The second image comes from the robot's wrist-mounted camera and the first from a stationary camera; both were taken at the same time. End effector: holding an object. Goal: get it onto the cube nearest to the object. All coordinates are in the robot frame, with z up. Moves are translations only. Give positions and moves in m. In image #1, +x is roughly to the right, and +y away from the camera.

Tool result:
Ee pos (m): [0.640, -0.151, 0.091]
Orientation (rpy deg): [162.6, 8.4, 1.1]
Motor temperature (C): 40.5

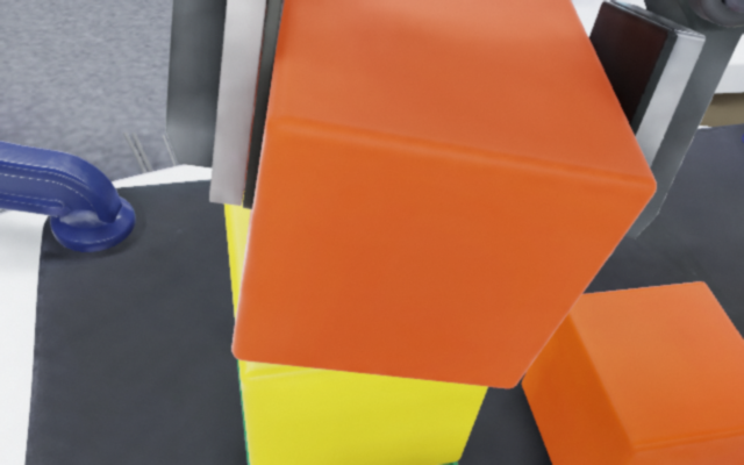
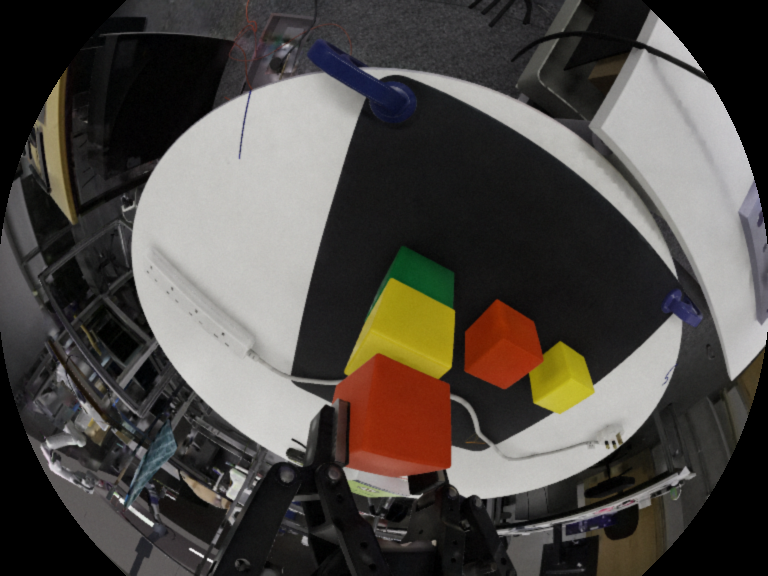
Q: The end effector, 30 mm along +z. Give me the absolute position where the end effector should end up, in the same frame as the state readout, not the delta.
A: [0.640, -0.151, 0.121]
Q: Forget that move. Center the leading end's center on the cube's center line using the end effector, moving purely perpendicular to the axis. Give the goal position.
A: [0.636, -0.145, 0.091]
